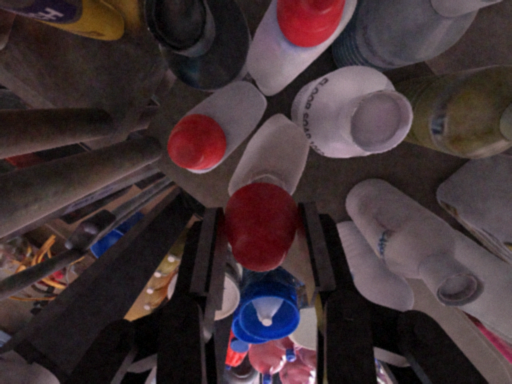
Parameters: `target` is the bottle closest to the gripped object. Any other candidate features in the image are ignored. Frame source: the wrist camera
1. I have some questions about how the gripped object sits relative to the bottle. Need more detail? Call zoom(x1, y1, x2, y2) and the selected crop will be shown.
zoom(200, 130, 340, 270)
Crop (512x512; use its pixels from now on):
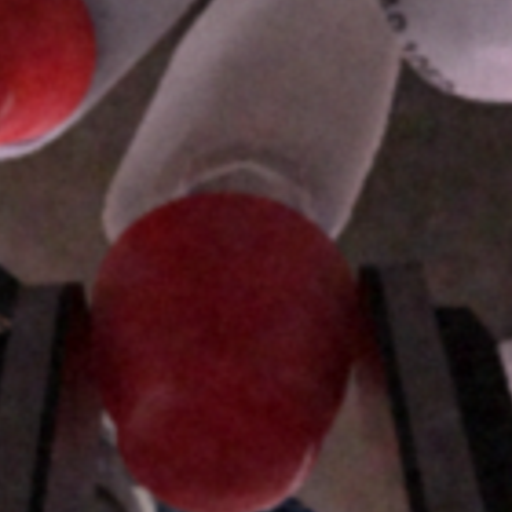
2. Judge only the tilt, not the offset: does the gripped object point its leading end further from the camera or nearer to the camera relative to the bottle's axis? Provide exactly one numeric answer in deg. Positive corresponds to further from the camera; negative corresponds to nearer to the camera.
0
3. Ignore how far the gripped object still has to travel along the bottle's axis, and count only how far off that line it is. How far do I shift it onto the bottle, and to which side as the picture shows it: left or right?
1.8 mm to the right
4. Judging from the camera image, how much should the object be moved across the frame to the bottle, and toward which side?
1.8 mm toward the right
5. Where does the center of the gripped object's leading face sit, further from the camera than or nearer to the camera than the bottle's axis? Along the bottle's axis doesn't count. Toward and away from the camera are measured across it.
nearer
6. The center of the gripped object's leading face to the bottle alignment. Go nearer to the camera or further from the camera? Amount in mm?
5.2 mm further
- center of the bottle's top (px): (240, 236)
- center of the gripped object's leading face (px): (224, 315)
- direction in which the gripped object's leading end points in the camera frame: [0.05, -0.37, 0.93]
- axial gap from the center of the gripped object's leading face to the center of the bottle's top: 40.0 mm
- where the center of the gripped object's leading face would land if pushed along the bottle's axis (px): (232, 208)
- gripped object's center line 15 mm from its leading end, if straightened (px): (220, 376)
